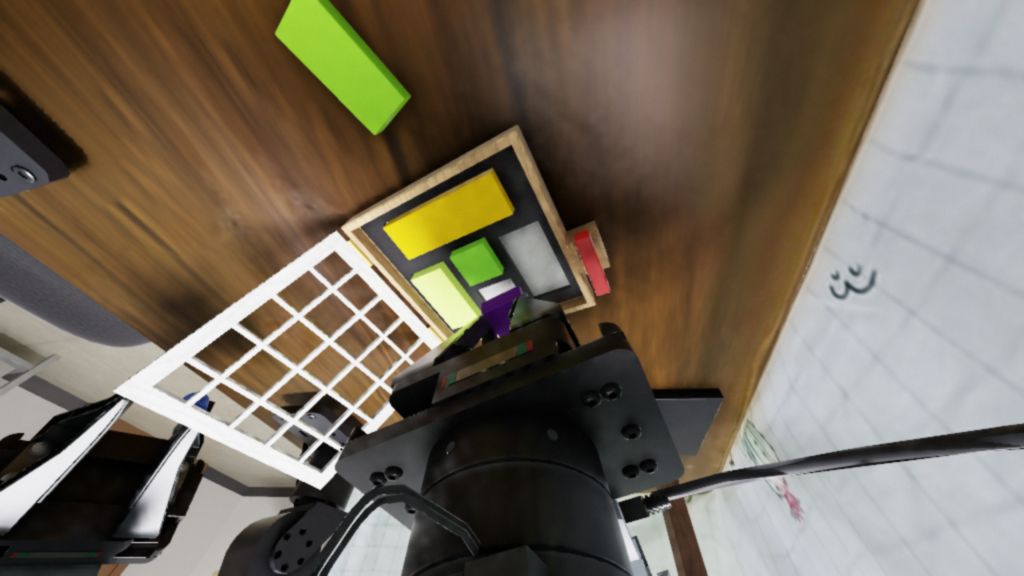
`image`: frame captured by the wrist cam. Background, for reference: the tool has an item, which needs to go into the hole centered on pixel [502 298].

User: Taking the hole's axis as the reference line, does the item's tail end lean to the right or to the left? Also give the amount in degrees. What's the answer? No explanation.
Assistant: Right, 11 deg

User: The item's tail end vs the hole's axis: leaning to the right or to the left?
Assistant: Right
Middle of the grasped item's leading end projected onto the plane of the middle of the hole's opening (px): (513, 279)

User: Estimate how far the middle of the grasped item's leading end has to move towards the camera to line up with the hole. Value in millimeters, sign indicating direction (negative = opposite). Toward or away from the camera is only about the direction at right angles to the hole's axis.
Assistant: -19.9
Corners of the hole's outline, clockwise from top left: (475, 290), (510, 277), (528, 306), (494, 317)
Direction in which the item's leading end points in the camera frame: [-0.11, -0.59, 0.80]

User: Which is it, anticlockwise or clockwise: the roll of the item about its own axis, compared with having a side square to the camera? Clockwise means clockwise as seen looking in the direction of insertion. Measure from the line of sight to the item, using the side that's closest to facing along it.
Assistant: Anticlockwise
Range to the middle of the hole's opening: 23.5 cm
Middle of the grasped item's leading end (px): (509, 308)
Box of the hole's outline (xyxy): [475, 277, 528, 317]

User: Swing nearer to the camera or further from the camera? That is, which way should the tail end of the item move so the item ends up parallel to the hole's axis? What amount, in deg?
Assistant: Further, 3 deg
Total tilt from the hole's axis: 11 deg
